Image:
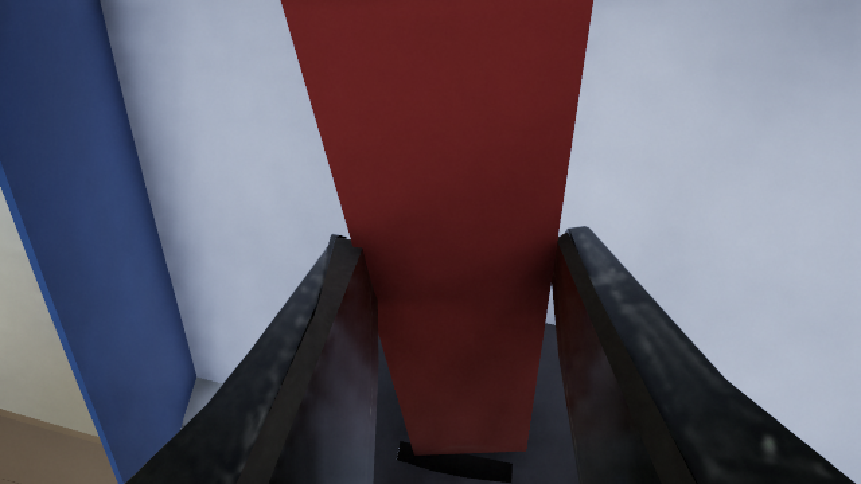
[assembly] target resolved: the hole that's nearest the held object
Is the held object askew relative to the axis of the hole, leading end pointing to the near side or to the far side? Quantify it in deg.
far side, 17°

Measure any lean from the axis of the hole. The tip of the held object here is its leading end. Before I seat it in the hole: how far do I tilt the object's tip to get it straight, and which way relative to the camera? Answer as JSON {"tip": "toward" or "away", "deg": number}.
{"tip": "toward", "deg": 17}

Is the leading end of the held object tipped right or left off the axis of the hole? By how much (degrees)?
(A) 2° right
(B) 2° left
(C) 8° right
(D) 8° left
C

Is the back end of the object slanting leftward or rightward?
It slants leftward.

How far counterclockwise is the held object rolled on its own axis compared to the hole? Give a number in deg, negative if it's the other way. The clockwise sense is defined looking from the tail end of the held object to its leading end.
9

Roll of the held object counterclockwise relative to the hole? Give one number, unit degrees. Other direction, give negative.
9
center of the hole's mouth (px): (454, 463)
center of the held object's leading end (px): (469, 445)
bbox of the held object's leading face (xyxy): [414, 435, 526, 456]
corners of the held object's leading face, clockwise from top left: (414, 440), (524, 435), (526, 451), (414, 456)
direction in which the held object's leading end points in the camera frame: [0.08, 0.59, 0.80]
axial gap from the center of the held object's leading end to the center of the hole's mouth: 8.5 mm
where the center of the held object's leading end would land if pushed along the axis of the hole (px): (463, 464)
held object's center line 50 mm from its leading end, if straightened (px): (513, 303)
